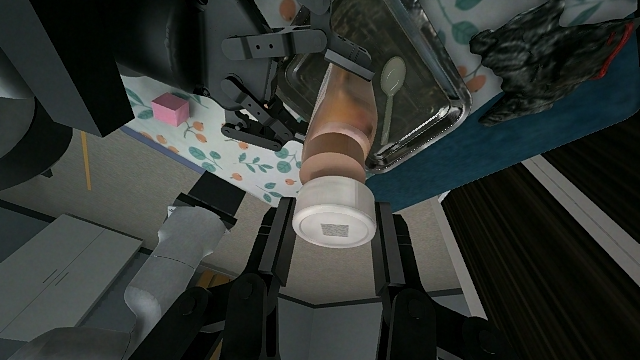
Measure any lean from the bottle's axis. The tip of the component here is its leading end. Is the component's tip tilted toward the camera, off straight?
Yes.

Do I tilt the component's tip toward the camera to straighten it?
No.

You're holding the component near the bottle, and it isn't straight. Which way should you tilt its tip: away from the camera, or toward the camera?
away

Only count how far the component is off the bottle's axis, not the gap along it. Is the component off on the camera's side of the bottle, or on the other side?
the other side

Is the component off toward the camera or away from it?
away

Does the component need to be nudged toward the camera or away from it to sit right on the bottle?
Toward it

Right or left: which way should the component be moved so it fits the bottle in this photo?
left

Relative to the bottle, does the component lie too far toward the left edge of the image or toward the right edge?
It lies too far toward the right edge.
